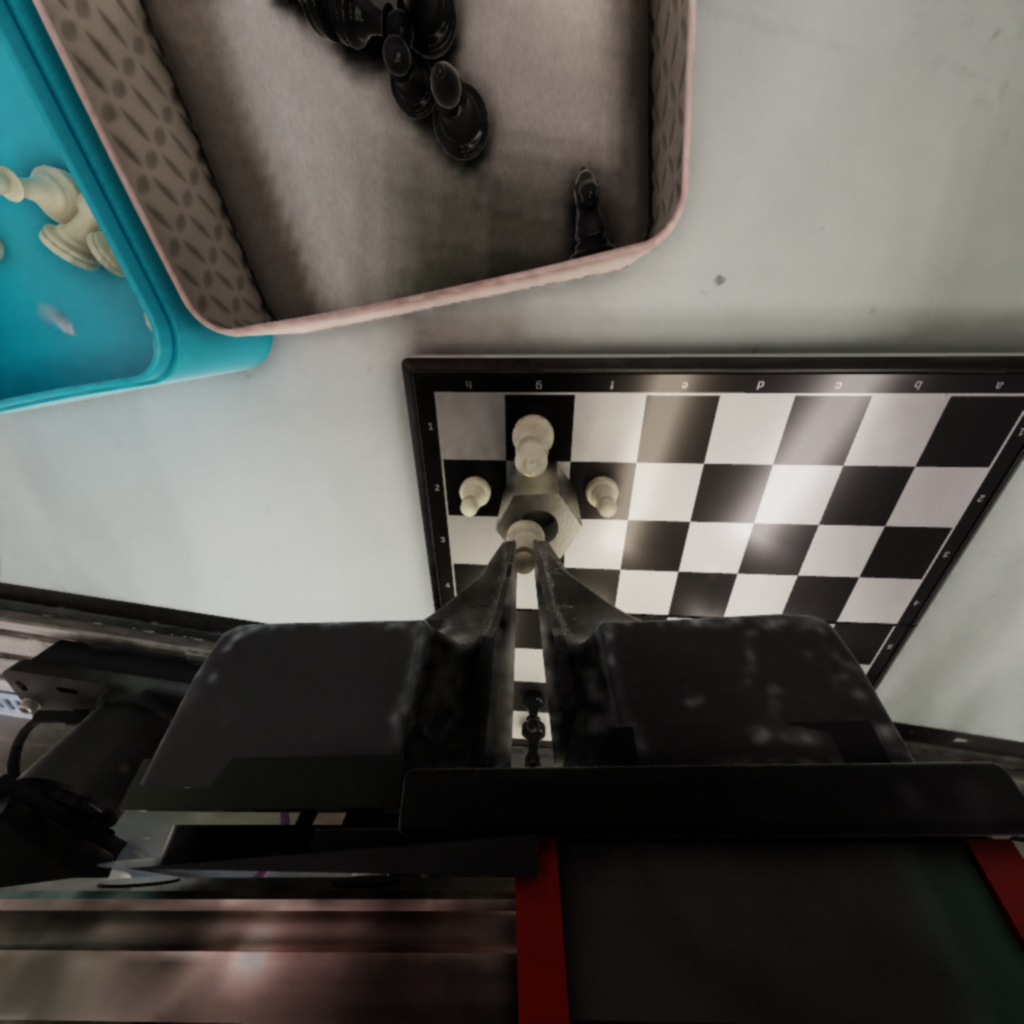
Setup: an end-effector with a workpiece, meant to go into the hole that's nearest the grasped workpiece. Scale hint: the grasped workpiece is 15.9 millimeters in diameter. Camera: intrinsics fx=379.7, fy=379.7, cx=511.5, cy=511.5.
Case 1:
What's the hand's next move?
Shift the workpiece 5 mm right and 3 mm towards the camera. Then slide it straight in.
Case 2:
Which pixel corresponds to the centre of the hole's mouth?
(538, 528)
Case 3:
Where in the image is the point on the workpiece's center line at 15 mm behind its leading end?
(524, 555)
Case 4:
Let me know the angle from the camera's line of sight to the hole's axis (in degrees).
30
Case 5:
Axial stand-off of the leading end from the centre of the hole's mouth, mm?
3 mm
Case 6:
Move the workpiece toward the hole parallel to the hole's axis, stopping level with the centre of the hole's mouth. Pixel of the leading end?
(526, 532)
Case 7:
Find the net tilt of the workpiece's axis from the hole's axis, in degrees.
1
